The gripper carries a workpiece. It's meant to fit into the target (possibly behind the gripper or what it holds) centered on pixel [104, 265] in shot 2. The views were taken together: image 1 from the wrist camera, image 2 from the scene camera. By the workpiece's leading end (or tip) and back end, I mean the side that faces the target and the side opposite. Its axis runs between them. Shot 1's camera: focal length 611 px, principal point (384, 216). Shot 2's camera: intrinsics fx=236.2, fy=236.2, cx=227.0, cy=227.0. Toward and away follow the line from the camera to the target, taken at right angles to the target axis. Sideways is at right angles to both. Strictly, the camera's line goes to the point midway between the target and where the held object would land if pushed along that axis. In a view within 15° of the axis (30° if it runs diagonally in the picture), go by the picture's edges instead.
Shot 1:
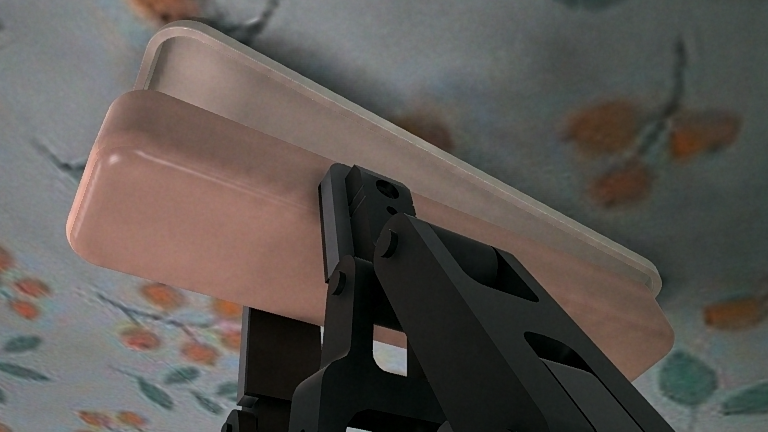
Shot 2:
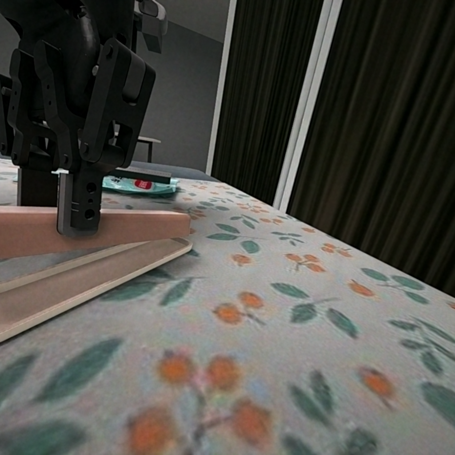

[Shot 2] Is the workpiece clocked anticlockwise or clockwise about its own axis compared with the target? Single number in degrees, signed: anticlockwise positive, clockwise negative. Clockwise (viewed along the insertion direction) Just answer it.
-1

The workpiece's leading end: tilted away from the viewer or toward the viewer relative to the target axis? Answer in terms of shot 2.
Toward

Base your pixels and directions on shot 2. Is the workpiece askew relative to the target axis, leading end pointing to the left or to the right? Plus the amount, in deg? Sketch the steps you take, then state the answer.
Leading end at (101, 239)
20 mm back along its center line: (103, 215)
If it were straight, that would be at (101, 216)
The difference has a component of 1.3 px to the right
At about 1.43 px/mm, that's 1.3 / 1.43 = 0.9 mm
Its back end leans asin(0.9 / 20) = 3° that way, so its leading end points to the left
Final answer: Left, 3°

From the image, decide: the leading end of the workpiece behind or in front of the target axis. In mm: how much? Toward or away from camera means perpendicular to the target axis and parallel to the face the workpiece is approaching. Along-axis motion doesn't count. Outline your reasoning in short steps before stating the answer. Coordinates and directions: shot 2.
Shot 2: leading end at (101, 239), target at (104, 265)
Shot 1: leading end at (411, 252), target at (415, 211)
Let g be the gap along the axis, d the offset away from shot 2's camera, and s the offset to the right in shot 2
s ≈ -2.4 mm
In shot 2 it looks 20.5 mm out along the axis: 0.87 g + 0.49 d = 20.5
In shot 1 it looks 0.1 mm across the axis (right is positive): 0.89 d + 0.45 s = 0.1
Solving: g = 22.8 mm, d = 1.3 mm
Final answer: Behind, 1.3 mm
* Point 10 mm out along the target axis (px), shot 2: (105, 254)
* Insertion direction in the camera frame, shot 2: [-0.17, 0.93, 0.32]
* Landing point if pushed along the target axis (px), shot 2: (101, 264)
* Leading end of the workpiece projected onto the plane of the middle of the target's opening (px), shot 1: (415, 205)
